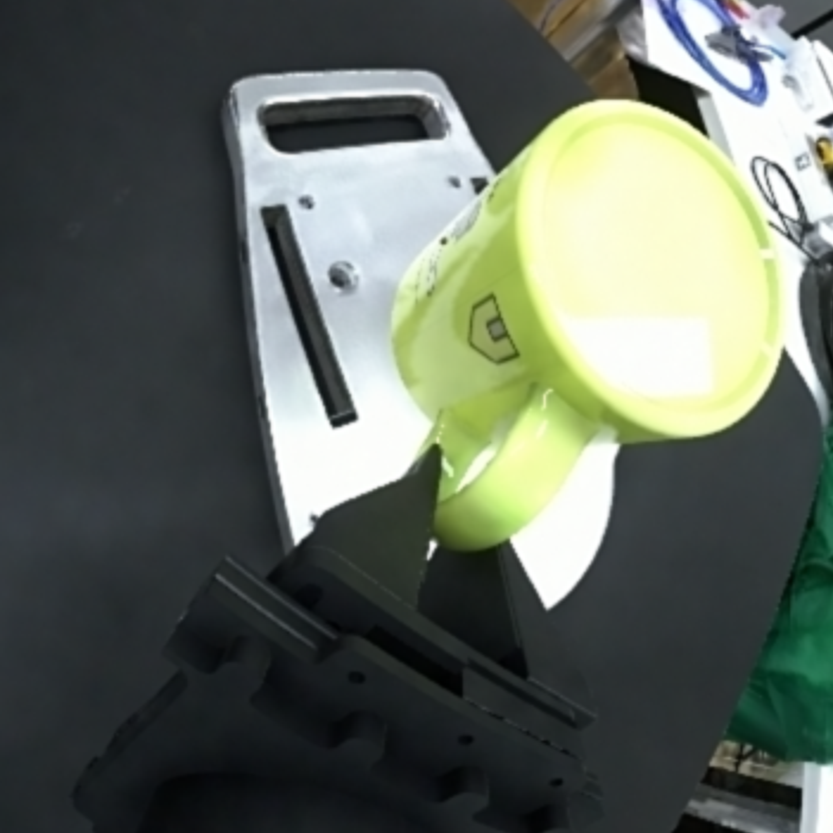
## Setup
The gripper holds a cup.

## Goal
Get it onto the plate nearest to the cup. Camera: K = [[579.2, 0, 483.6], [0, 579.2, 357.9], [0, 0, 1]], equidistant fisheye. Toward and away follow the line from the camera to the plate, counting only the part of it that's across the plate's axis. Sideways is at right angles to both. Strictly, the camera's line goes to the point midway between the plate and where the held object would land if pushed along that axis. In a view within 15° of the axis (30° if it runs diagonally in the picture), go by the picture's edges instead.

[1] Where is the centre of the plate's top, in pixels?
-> (436, 322)
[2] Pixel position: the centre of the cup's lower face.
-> (502, 336)
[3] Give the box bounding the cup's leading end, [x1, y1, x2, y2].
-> [390, 228, 598, 453]
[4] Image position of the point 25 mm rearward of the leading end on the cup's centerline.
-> (535, 321)
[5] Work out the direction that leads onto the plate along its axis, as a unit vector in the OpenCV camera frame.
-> [-0.51, 0.25, 0.82]
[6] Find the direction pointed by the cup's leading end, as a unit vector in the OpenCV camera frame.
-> [-0.40, 0.17, 0.90]
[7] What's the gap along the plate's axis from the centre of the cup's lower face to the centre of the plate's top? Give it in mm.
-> 48.0 mm
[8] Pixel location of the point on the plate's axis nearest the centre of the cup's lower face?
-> (492, 284)
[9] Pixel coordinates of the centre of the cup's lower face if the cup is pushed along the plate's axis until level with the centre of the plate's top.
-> (443, 367)
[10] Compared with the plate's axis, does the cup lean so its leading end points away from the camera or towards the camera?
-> Away
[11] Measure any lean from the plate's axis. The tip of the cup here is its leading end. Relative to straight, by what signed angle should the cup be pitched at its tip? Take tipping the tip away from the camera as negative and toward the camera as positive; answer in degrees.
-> +9°
